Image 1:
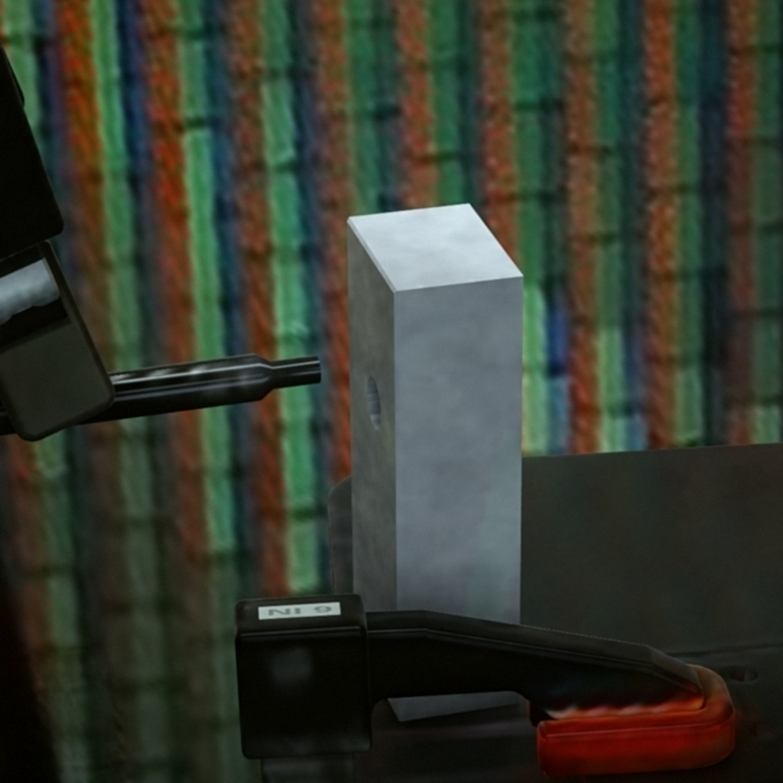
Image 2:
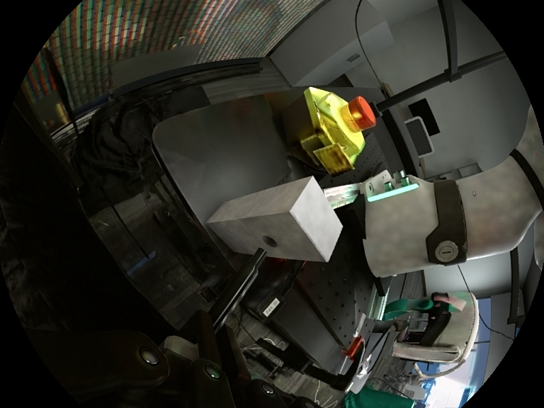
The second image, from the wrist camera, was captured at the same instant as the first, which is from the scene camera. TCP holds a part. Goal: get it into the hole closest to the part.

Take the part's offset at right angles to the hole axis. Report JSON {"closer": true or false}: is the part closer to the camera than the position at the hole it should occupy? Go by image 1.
{"closer": false}
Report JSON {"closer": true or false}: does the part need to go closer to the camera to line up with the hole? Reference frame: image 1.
{"closer": true}
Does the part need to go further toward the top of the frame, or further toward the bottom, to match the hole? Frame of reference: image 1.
Further toward the bottom
